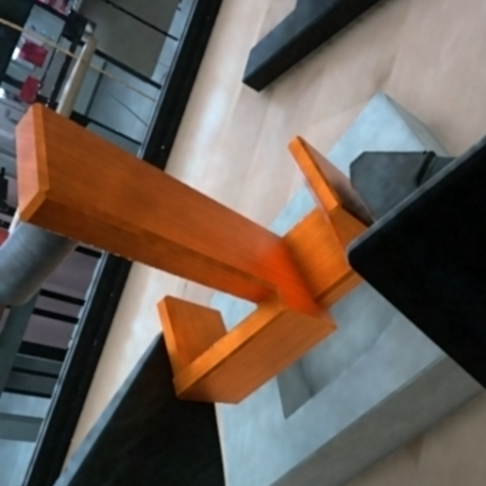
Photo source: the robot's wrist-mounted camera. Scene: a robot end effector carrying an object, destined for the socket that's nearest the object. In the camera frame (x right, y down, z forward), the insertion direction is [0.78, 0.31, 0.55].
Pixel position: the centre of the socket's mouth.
[339, 312]

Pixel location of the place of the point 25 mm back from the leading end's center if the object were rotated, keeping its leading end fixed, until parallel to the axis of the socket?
[199, 263]

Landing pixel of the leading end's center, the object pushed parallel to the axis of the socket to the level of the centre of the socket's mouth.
[339, 313]

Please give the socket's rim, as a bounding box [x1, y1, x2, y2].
[268, 202, 427, 418]

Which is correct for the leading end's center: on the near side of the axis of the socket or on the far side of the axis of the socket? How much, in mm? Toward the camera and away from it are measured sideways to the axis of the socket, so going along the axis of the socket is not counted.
near side, 0.4 mm

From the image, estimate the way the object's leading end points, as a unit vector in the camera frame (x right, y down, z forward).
[0.58, 0.28, 0.76]

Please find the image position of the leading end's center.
[298, 298]

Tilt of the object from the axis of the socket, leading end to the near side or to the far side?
far side

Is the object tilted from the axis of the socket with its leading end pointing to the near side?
no

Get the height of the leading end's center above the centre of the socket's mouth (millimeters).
13.0 mm

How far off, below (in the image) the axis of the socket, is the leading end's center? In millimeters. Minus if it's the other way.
+0.3

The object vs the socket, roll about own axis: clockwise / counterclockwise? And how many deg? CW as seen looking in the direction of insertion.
counterclockwise, 2 degrees

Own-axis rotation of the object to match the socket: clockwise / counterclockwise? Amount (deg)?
clockwise, 2 degrees

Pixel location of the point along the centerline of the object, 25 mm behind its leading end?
[218, 266]
